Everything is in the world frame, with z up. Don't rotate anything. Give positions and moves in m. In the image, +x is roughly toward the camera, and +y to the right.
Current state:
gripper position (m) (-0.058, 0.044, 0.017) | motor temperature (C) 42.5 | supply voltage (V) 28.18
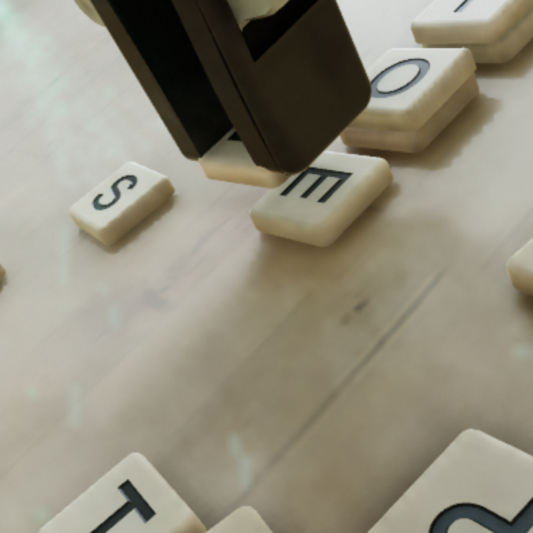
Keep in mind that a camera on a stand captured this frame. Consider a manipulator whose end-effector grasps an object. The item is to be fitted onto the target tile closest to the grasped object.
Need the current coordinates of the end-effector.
(-0.058, 0.044, 0.017)
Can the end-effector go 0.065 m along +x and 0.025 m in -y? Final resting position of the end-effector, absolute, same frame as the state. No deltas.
(0.007, 0.019, 0.017)
